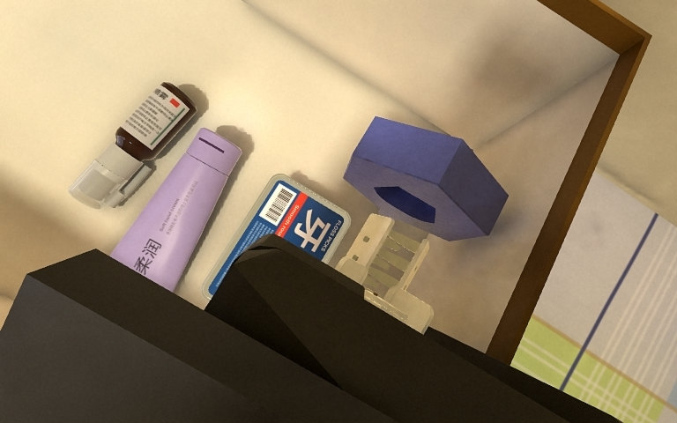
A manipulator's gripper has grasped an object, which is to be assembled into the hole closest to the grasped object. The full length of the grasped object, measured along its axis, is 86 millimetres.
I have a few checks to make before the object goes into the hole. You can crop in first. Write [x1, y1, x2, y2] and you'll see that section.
[290, 110, 490, 310]
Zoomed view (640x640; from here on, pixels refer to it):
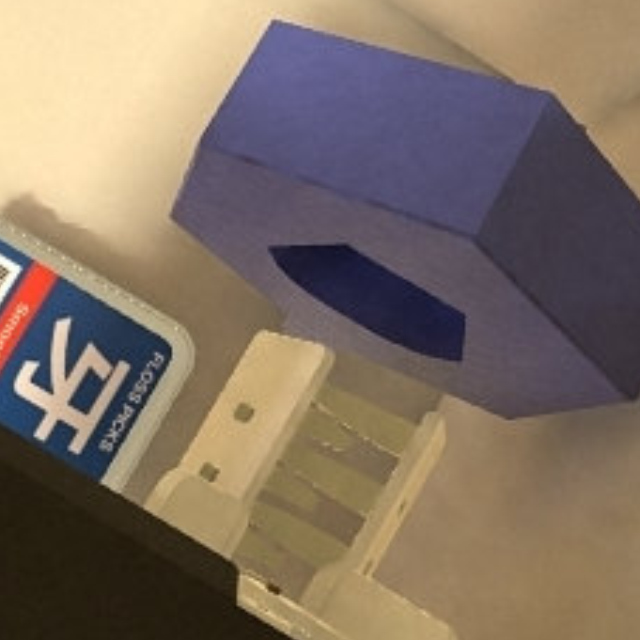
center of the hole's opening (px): [372, 299]
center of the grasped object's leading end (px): [360, 382]
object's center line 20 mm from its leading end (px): [293, 498]
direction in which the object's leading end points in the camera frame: [0.51, -0.85, 0.10]
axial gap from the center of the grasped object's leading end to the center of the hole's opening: 12.1 mm
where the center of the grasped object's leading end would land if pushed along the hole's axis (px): [398, 314]
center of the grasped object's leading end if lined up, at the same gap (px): [335, 367]
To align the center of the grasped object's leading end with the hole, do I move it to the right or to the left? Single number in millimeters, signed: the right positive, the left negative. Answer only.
-4.4
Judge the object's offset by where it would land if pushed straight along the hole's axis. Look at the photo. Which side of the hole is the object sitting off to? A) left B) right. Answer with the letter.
B
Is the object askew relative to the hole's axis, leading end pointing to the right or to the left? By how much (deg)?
1 degree right
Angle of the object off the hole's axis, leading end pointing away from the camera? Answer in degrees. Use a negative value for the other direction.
-4
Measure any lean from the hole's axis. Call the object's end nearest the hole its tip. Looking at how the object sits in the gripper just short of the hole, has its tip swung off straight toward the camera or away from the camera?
Its tip has swung 4° toward the camera.
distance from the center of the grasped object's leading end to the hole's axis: 4.4 mm
